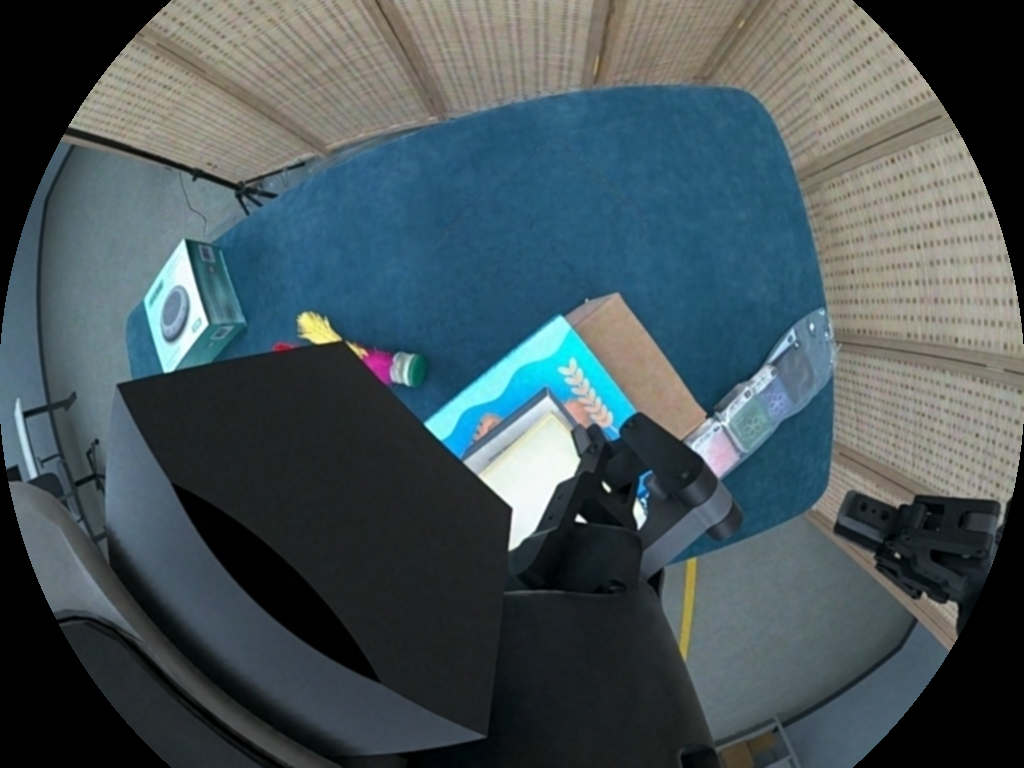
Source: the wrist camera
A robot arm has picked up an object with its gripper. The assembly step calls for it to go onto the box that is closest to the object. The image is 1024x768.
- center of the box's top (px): (561, 502)
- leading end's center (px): (550, 495)
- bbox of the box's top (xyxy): [454, 394, 656, 583]
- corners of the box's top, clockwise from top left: (454, 467), (548, 394), (656, 527), (569, 583)
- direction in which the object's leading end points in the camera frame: [0.05, -0.18, 0.98]
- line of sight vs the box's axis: 29°
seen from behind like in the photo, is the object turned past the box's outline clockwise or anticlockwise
anticlockwise
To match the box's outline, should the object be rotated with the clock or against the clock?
with
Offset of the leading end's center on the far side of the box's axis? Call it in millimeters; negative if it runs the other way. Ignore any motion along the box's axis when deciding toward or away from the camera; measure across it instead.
-6
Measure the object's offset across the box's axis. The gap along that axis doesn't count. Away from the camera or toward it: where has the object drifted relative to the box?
Toward it
